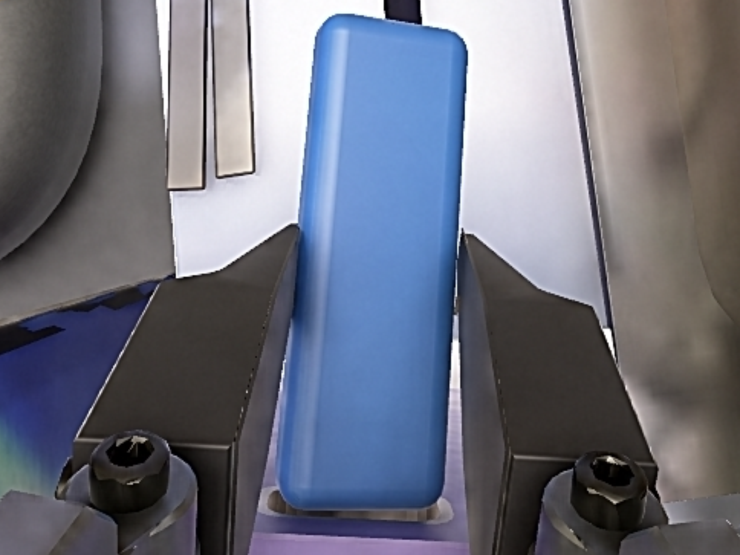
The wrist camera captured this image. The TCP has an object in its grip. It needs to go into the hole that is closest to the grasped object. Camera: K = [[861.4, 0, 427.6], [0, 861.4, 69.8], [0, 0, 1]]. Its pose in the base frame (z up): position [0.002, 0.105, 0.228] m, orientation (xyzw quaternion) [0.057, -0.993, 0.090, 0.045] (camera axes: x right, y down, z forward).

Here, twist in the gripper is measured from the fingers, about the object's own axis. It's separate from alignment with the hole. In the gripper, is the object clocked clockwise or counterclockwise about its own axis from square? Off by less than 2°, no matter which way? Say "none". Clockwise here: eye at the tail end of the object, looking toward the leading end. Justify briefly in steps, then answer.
Across its leading end, its midline runs from (281, 508) to (432, 504)
Square in the fingers, that would run from (281, 502) to (435, 510)
So it's rolled about 13° counterclockwise
Answer: Counterclockwise
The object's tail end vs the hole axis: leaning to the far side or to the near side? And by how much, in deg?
Far side, 1°
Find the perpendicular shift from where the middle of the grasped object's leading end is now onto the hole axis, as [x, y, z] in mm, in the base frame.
[0.6, 0.0, -2.0]
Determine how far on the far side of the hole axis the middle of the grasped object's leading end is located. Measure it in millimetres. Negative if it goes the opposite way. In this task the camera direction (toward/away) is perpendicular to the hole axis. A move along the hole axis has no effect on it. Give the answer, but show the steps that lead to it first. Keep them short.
Leading end at (358, 506), hole at (353, 503)
Gap along the axis ≈ 0.3 mm
Pushed straight in, it lands at (358, 508)
Its miss has a component of 4.6 px to the near side
Scale that way ≈ 2.34 px/mm
Offset = 4.6 / 2.34 = 2.0 mm
Answer: -2.0
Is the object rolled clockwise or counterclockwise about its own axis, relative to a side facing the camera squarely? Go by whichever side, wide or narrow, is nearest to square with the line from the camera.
Counterclockwise
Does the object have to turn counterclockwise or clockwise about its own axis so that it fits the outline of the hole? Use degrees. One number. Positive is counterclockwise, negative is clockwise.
-12
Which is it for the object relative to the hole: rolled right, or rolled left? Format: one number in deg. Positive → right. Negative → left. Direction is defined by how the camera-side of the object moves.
+12
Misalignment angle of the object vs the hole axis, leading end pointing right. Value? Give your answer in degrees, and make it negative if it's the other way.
0
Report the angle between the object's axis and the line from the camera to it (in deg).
75°
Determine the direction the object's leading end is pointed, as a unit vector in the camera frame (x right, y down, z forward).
[-0.07, 0.98, -0.20]
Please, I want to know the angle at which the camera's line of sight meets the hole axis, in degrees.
74°
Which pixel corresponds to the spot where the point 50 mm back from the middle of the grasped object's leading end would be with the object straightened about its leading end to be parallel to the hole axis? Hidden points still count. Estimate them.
(389, 141)
